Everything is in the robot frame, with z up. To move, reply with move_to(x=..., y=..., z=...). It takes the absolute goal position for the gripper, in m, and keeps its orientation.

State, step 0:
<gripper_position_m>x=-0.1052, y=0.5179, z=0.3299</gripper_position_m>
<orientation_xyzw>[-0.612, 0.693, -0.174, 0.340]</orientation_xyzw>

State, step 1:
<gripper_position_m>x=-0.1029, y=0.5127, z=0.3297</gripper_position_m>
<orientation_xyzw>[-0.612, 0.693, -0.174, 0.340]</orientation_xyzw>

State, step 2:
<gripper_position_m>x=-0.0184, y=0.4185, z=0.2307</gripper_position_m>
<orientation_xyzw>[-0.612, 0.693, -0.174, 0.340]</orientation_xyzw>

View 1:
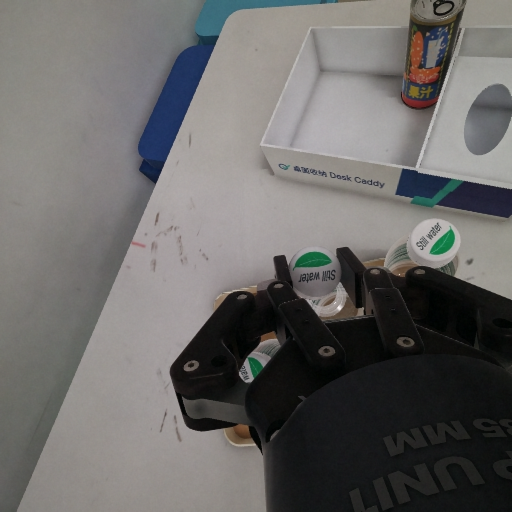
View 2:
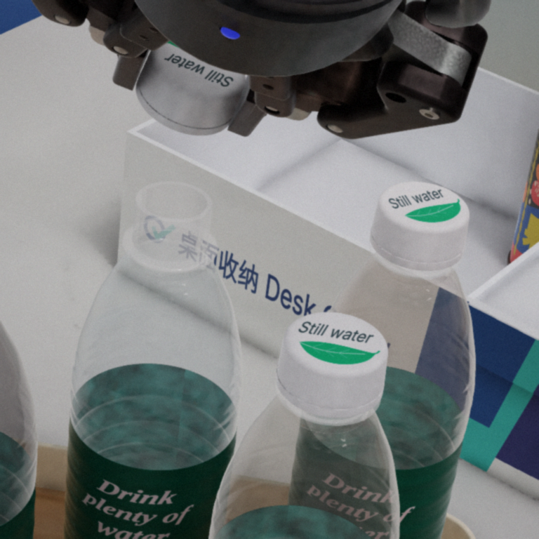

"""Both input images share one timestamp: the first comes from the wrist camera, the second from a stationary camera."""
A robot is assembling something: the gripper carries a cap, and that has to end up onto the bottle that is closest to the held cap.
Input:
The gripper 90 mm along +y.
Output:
move_to(x=-0.0184, y=0.5085, z=0.2307)
